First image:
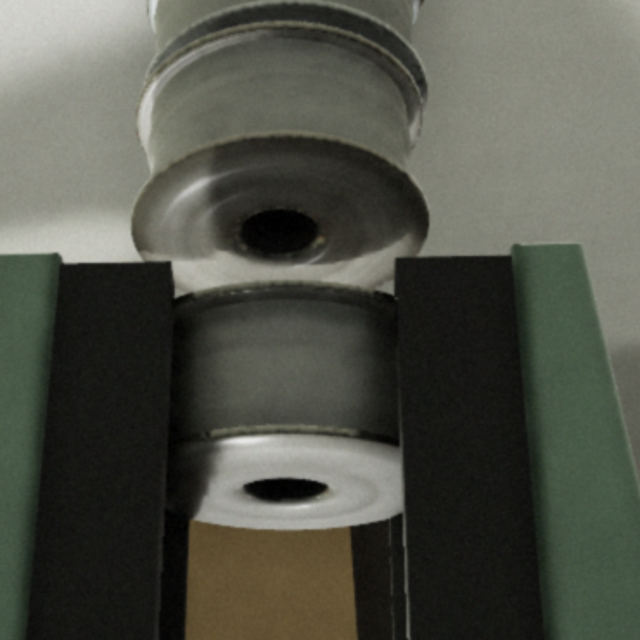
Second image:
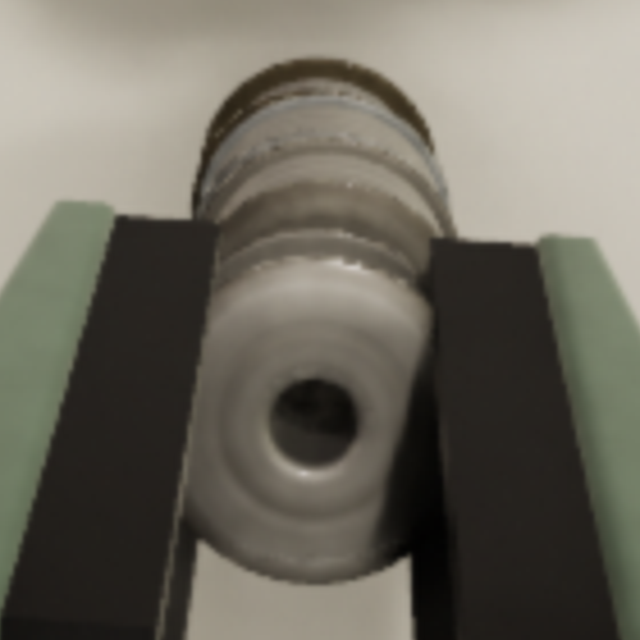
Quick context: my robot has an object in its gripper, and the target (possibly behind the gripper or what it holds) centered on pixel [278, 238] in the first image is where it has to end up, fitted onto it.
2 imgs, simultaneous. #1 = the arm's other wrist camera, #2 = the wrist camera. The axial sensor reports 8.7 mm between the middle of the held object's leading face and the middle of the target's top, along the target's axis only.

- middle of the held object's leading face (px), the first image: (285, 334)
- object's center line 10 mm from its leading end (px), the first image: (285, 468)
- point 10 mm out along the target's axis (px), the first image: (279, 353)
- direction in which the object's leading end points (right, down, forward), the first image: [0.03, -0.94, 0.34]
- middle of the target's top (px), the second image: (323, 321)
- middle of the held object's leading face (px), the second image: (314, 377)
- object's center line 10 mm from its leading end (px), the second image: (314, 416)
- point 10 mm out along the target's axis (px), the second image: (320, 378)
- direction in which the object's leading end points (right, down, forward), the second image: [0.01, -0.02, 1.00]
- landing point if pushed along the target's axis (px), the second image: (317, 328)
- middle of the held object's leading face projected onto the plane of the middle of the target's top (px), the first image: (284, 233)

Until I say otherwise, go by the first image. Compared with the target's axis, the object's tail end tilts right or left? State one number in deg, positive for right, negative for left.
0

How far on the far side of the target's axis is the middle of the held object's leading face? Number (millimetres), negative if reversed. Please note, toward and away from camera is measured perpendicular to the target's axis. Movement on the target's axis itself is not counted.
-0.6

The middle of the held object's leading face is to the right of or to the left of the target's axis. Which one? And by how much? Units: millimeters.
right, 0.4 mm

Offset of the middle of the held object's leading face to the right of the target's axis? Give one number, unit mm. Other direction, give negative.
0.4

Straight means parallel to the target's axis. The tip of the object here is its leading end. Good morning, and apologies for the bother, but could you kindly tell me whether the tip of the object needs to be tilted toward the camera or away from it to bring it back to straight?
Away

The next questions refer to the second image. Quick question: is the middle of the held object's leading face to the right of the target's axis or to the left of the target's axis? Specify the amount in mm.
left, 0.4 mm

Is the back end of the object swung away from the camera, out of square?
No

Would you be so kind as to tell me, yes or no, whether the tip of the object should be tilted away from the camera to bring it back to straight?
No
